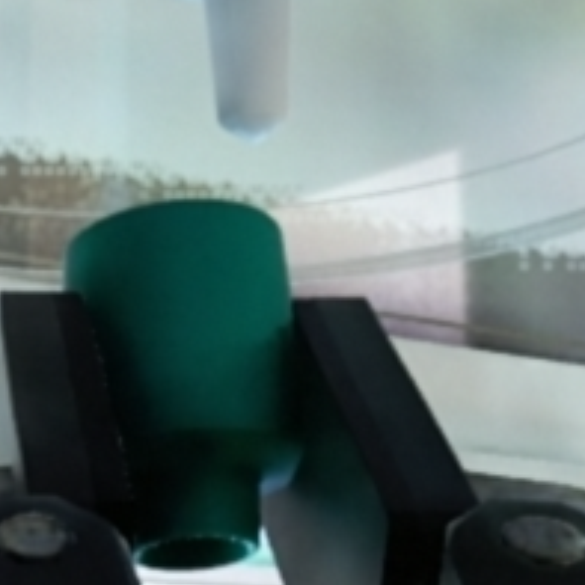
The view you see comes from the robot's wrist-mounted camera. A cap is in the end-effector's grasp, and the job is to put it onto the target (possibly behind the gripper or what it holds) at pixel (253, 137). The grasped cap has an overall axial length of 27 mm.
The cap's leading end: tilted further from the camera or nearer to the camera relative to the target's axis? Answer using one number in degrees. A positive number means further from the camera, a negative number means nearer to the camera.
12

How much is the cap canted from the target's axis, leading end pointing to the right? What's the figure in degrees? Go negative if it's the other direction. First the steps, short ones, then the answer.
Leading end at (171, 241)
20 mm back along its center line: (186, 467)
If it were straight, that would be at (179, 480)
The difference has a component of 8.8 px to the right
At about 12.64 px/mm, that's 8.8 / 12.64 = 0.7 mm
Its rear end leans asin(0.7 / 20) = 2° that way, so its leading end points to the left
Answer: -2
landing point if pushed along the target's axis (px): (167, 146)
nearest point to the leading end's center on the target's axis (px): (258, 234)
